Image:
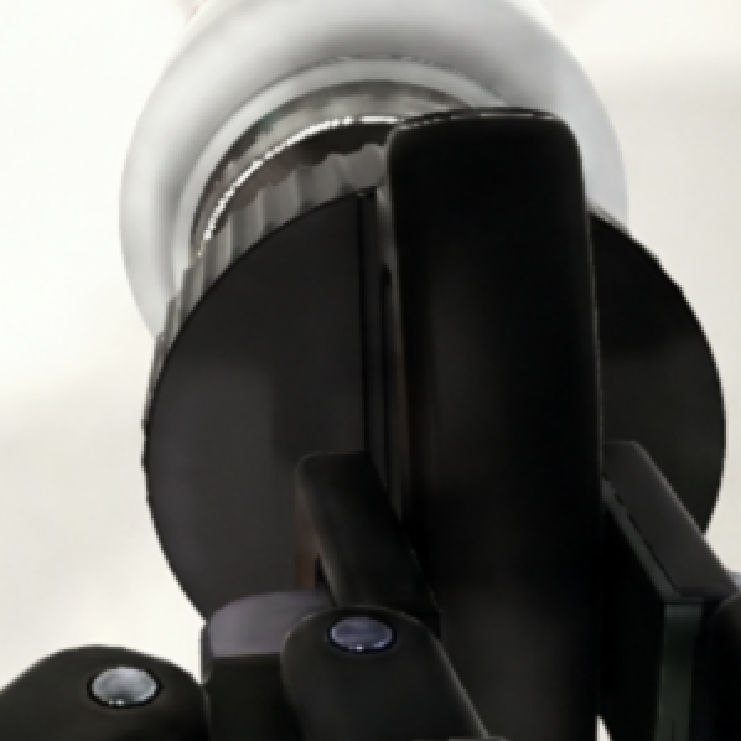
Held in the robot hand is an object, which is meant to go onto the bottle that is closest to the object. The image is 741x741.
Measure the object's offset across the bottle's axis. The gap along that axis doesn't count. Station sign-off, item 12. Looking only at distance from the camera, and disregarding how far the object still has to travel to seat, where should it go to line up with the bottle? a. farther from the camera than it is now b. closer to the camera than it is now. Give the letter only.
a
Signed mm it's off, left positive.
-3.8 mm
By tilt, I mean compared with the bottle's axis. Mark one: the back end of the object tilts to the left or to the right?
right
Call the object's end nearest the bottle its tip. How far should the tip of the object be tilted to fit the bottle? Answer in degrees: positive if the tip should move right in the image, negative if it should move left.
+6°
